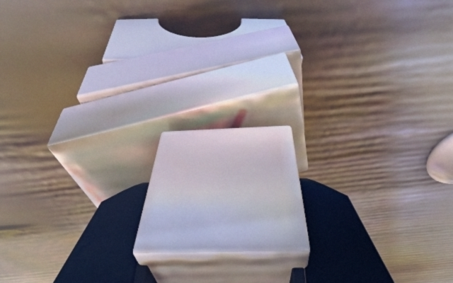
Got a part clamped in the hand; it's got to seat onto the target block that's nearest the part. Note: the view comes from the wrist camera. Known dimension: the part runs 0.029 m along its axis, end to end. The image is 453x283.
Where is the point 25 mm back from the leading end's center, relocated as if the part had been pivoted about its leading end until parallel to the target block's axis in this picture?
x=241, y=265

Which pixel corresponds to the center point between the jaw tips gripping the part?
x=230, y=211

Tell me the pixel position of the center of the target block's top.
x=187, y=160

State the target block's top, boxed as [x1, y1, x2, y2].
[43, 83, 309, 217]

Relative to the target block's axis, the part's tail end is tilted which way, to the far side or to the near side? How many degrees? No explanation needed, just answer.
Far side, 2 degrees

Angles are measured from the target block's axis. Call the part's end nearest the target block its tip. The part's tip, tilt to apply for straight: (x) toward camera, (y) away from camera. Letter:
y

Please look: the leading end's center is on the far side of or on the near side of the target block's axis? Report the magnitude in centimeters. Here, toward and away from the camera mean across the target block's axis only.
0.0 cm

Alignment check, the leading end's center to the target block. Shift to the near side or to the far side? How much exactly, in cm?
0.0 cm

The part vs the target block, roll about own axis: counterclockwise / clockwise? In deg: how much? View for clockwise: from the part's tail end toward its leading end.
Clockwise, 8 degrees

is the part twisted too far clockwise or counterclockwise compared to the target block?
clockwise

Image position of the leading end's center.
x=230, y=169

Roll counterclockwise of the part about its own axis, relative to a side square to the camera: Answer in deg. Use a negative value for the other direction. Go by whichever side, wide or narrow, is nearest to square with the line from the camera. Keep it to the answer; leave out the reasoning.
6

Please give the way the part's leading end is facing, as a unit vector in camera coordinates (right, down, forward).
[0.03, -0.70, 0.71]

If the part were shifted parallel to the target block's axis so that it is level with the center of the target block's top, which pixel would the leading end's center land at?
x=228, y=157

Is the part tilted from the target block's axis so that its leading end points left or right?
Right

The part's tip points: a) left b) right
b

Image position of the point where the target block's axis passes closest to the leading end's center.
x=187, y=172
